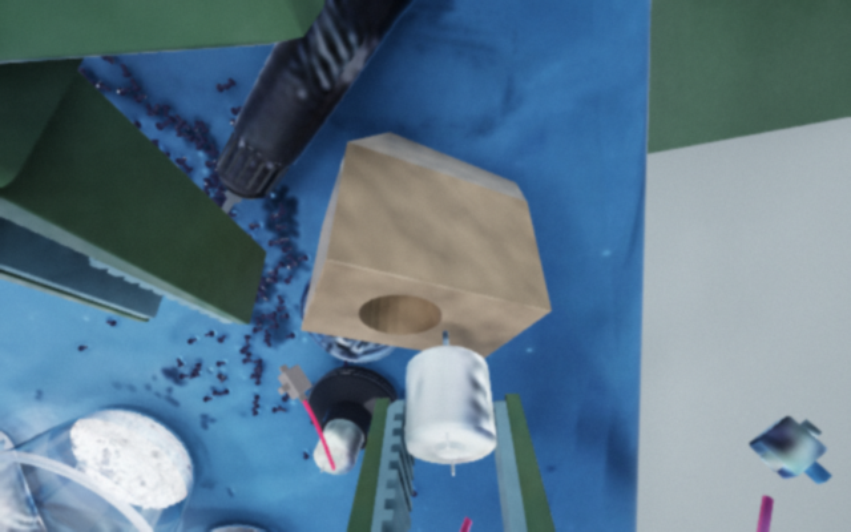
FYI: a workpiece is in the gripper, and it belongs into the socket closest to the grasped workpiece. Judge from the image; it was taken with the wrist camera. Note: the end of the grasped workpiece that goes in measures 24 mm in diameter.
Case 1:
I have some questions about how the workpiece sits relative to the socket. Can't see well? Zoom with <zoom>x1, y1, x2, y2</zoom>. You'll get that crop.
<zoom>230, 112, 650, 532</zoom>
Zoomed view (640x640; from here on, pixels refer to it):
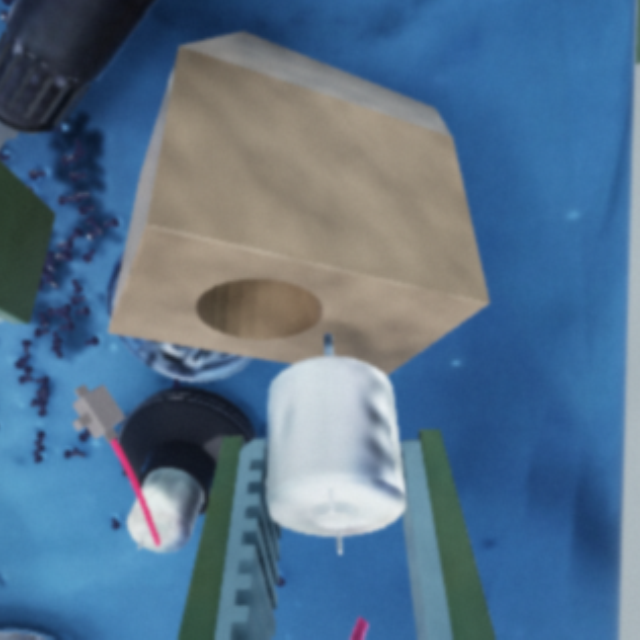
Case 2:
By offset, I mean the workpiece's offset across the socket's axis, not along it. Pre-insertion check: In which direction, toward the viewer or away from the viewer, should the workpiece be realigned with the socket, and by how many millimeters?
Toward the viewer, 4 mm
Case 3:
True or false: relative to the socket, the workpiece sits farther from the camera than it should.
True
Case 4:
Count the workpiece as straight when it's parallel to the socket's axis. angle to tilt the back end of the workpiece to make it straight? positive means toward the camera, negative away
-11°
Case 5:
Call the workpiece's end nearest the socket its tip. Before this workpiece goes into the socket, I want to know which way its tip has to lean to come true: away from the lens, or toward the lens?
Toward the lens
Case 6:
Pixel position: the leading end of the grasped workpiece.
[328, 335]
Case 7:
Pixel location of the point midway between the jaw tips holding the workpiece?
[334, 480]
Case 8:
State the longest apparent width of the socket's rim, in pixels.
128
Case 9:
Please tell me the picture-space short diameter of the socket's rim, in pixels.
61
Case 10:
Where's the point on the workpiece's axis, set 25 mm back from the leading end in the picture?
[332, 448]
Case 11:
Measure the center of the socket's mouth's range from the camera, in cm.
12.3 cm
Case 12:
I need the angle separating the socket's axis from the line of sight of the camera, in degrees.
62
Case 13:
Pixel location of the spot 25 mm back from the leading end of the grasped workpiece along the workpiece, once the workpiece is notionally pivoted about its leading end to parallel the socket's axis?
[332, 458]
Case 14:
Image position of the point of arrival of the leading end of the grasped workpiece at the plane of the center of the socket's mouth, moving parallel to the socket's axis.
[327, 319]
